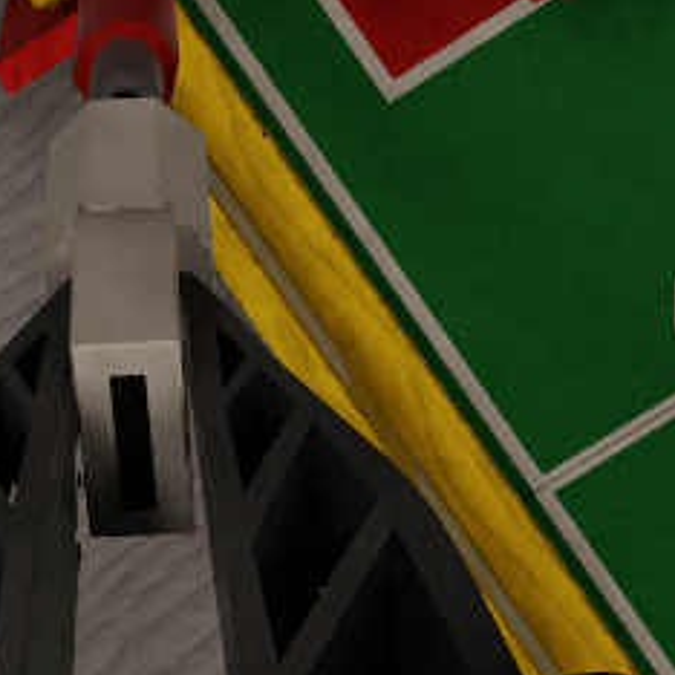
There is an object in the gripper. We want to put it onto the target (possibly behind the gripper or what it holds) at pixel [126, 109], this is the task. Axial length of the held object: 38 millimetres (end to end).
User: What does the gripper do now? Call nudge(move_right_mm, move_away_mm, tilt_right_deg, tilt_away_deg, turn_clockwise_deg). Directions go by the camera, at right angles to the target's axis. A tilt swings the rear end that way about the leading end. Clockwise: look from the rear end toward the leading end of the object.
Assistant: nudge(-0.2, -0.7, -1, -14, 0)
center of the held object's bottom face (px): (128, 163)
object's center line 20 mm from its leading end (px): (131, 296)
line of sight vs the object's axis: 36°
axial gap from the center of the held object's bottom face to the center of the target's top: 14 mm
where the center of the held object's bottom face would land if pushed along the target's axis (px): (128, 116)
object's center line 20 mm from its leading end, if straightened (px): (128, 247)
